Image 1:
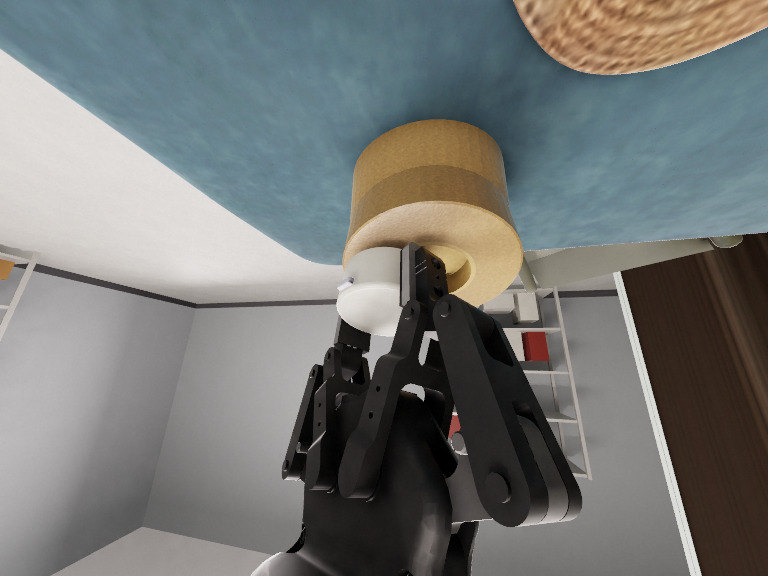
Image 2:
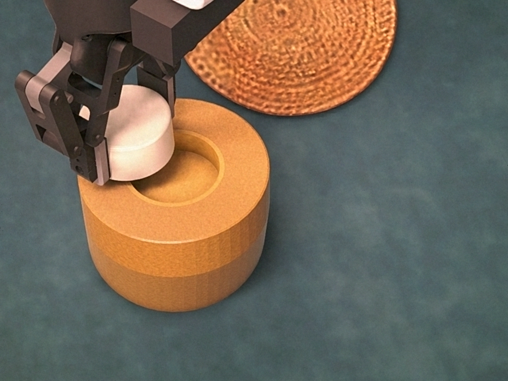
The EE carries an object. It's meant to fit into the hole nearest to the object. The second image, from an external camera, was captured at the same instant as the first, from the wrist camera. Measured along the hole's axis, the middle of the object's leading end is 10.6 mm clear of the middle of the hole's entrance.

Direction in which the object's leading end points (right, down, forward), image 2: [0.04, 0.67, 0.74]
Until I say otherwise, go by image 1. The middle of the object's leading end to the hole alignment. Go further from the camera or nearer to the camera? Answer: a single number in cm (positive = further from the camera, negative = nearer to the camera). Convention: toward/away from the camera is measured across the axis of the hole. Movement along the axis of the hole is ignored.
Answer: +0.94
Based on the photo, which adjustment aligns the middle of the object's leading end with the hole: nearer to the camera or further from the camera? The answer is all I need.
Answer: Further
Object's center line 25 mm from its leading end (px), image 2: (124, 117)
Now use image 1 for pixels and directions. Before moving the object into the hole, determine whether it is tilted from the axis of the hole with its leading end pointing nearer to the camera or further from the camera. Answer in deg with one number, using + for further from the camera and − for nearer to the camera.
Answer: +2
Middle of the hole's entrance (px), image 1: (427, 274)
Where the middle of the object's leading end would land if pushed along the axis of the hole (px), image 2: (130, 159)
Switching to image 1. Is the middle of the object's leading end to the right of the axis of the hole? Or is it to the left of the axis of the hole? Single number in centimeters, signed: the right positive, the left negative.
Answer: -2.54
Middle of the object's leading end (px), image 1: (388, 278)
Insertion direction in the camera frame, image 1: [0.07, -0.82, 0.57]
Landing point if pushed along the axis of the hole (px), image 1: (389, 265)
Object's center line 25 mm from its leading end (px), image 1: (384, 312)
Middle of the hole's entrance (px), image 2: (173, 167)
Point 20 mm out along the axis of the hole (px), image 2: (171, 144)
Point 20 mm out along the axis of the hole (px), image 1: (428, 300)
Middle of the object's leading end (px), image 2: (129, 147)
